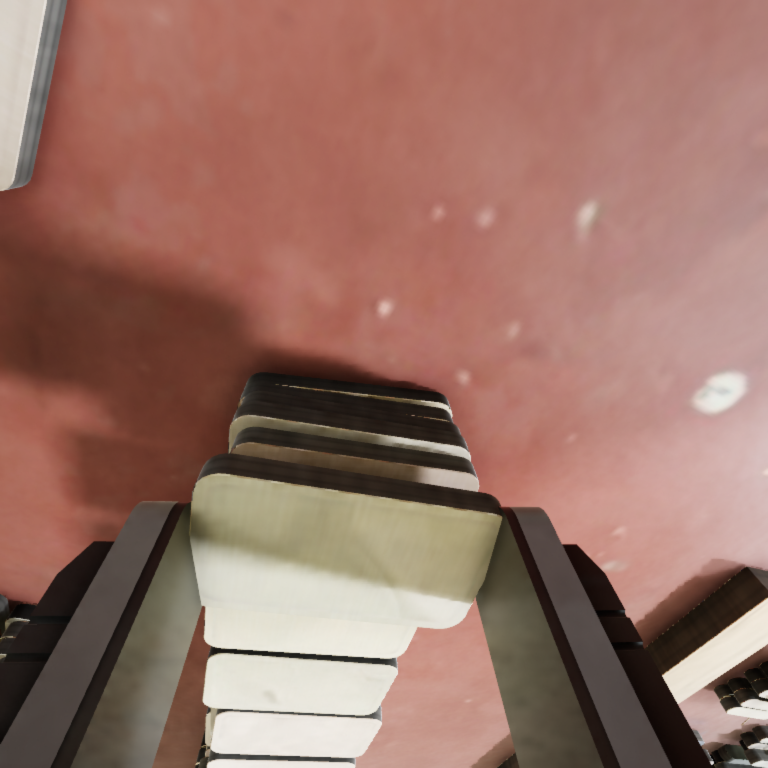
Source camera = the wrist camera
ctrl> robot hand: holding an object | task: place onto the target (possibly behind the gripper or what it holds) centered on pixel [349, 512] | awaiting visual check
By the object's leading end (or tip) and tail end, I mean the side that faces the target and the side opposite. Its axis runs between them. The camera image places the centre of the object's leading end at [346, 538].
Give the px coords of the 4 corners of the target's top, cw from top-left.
[228, 438], [487, 475], [441, 568], [221, 546]

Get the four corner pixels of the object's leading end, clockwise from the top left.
[204, 448], [508, 495], [452, 606], [193, 579]

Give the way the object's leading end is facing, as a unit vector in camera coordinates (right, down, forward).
[-0.07, -0.47, 0.88]

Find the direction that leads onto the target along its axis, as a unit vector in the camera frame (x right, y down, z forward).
[-0.06, -0.53, 0.85]

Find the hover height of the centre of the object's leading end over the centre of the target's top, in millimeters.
11.7

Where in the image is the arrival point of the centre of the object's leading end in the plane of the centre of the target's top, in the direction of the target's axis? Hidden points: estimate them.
[347, 487]

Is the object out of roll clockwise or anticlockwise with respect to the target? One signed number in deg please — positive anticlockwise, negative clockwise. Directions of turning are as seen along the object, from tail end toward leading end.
-1

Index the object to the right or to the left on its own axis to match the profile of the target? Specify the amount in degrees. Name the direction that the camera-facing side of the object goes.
1 degree left

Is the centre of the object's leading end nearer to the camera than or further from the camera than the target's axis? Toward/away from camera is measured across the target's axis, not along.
nearer

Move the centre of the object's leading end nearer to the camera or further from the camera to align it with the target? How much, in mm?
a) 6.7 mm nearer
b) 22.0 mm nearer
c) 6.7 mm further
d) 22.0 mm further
c

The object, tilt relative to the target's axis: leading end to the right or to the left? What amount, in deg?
0 degrees

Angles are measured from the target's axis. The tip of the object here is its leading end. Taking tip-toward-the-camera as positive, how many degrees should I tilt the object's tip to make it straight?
4 degrees

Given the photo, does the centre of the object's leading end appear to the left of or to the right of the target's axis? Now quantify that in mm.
0.5 mm left
